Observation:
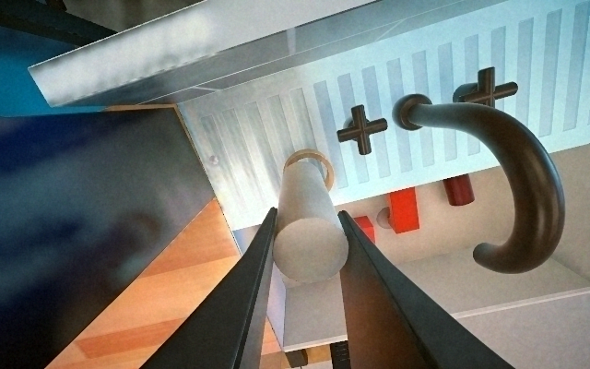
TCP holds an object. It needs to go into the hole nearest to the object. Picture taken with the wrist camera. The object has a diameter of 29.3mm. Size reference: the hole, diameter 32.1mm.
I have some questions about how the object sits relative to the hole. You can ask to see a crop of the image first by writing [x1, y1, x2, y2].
[200, 120, 360, 280]
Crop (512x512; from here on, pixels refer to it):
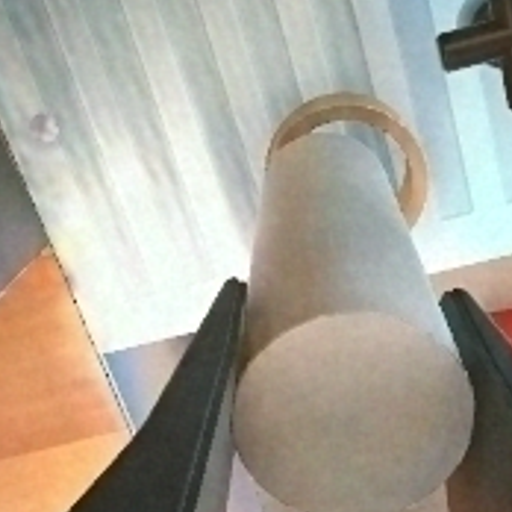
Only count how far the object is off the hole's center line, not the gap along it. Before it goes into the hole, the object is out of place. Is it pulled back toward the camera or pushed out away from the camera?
Pulled back
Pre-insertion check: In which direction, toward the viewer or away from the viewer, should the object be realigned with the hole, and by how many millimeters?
Away from the viewer, 2.3 mm
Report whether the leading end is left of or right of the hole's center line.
Left
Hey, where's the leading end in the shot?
(324, 193)
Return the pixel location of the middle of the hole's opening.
(346, 185)
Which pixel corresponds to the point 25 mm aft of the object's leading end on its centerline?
(329, 232)
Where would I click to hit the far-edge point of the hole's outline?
(353, 247)
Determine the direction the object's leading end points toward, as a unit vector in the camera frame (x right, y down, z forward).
[-0.01, -0.32, 0.95]
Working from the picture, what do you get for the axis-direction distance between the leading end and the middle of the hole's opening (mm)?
10.5
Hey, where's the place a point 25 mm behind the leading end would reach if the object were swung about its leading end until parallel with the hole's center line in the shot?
(327, 233)
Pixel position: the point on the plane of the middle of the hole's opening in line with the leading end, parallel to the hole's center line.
(323, 179)
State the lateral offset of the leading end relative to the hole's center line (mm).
5.8
